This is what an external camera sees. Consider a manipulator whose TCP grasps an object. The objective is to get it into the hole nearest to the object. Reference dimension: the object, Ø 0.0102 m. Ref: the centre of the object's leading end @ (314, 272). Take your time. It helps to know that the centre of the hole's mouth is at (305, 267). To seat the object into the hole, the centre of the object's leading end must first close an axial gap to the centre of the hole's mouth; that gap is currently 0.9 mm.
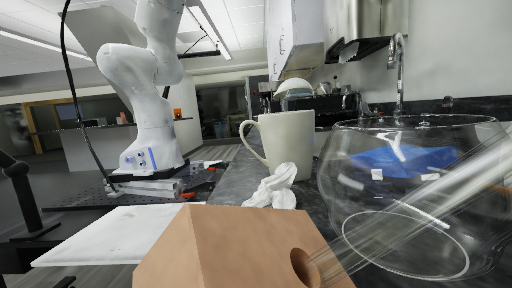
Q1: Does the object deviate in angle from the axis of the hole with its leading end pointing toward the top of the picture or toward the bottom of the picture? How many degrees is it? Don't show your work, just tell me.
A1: up, 3°
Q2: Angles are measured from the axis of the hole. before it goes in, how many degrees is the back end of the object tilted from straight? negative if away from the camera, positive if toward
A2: -3°
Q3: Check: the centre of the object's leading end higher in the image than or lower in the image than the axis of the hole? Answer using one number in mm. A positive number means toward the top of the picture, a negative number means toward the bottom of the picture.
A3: -3.0
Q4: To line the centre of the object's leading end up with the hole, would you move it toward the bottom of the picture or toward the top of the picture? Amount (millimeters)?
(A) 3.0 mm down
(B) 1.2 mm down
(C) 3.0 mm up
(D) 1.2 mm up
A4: C
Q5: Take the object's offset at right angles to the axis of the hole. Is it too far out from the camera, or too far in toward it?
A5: Too far out from the camera, 2.0 mm.
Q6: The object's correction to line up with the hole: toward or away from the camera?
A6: Toward
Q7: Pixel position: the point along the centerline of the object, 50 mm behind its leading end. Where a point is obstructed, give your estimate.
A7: (456, 186)
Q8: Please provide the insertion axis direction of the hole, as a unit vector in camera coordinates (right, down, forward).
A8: [-0.60, 0.73, 0.34]
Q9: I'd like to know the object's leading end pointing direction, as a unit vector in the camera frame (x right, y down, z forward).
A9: [-0.65, 0.68, 0.33]
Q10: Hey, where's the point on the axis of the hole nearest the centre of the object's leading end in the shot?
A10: (306, 265)
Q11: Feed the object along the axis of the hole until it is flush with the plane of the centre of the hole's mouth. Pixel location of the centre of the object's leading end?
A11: (313, 274)
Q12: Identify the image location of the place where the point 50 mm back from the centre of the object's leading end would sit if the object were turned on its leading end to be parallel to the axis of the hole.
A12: (447, 177)
